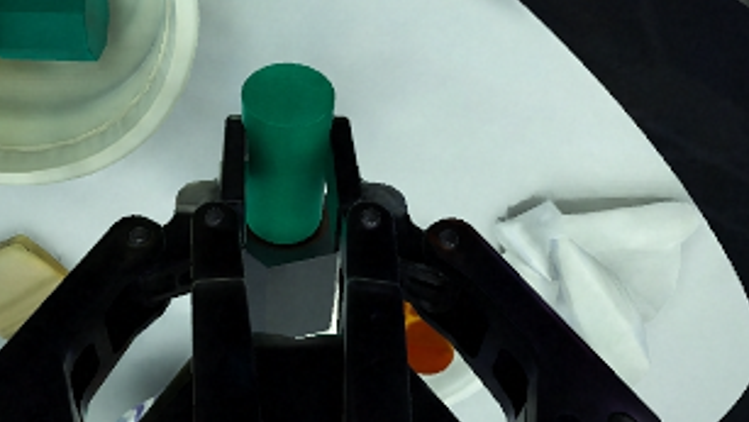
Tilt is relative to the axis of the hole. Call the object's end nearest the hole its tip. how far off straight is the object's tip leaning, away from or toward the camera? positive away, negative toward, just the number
+12°
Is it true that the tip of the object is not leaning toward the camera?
Yes
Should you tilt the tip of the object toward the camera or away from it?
toward
